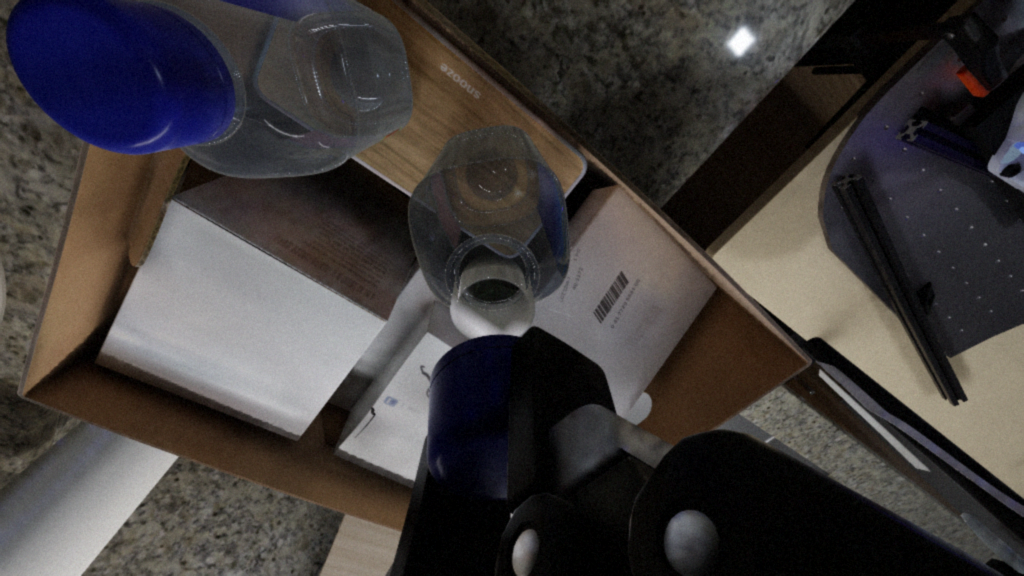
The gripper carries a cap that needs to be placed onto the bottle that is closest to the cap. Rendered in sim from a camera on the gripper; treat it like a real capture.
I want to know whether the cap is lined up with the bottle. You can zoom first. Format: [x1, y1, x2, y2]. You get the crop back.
[370, 240, 660, 530]
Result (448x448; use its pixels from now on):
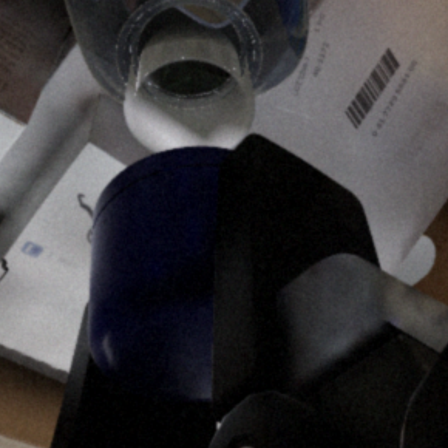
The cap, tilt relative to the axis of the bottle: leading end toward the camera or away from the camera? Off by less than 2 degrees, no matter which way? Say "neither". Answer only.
Toward
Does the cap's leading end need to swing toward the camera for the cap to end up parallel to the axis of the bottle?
No
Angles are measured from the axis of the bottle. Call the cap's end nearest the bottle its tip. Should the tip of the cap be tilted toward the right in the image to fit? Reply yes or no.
yes
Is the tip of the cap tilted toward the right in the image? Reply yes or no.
no
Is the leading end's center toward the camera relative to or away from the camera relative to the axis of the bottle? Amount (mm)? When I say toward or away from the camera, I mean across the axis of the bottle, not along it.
4.0 mm away
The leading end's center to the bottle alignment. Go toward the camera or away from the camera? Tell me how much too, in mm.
4.0 mm toward
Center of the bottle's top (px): (190, 110)
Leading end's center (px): (191, 217)
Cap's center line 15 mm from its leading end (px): (201, 302)
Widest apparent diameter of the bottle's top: 132 px
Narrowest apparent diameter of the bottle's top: 110 px
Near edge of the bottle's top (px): (189, 51)
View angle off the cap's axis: 48.6 degrees
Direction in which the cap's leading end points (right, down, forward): [-0.13, -0.56, 0.82]
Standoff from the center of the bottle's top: 24.9 mm
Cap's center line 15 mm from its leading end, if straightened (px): (192, 296)
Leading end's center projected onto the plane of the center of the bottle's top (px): (190, 127)
